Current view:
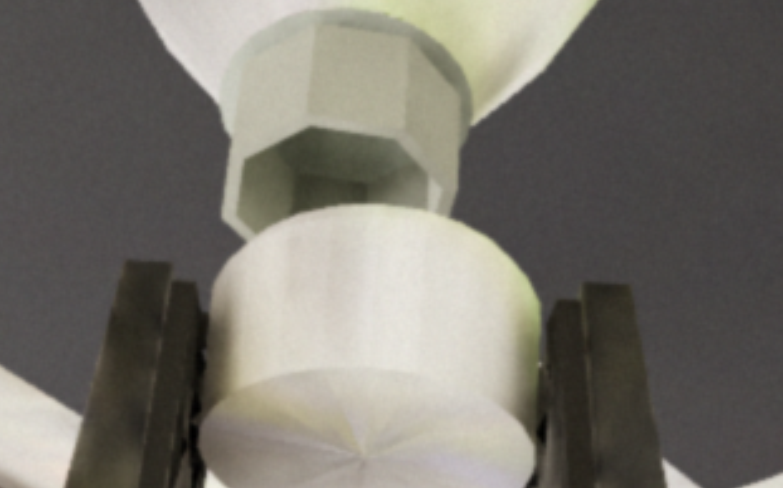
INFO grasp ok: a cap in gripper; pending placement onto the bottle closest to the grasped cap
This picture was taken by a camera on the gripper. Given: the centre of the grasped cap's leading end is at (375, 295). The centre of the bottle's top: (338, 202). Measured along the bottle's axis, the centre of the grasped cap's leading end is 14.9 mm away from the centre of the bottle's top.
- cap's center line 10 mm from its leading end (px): (369, 391)
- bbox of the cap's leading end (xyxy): [219, 196, 533, 378]
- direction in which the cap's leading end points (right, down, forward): [0.08, -0.85, 0.53]
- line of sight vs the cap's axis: 55°
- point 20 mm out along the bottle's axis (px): (323, 365)
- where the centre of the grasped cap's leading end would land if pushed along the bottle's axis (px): (383, 175)
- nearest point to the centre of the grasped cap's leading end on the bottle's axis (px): (327, 321)
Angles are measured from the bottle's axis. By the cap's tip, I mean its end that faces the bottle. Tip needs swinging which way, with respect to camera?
Away from the camera.
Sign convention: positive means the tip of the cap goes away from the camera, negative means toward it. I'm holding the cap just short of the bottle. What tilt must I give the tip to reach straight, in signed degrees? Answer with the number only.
5
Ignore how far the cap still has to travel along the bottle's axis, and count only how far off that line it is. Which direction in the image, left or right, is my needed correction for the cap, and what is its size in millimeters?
Left, 4.1 mm
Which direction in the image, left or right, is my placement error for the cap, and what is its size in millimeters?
Right, 4.1 mm
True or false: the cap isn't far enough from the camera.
True
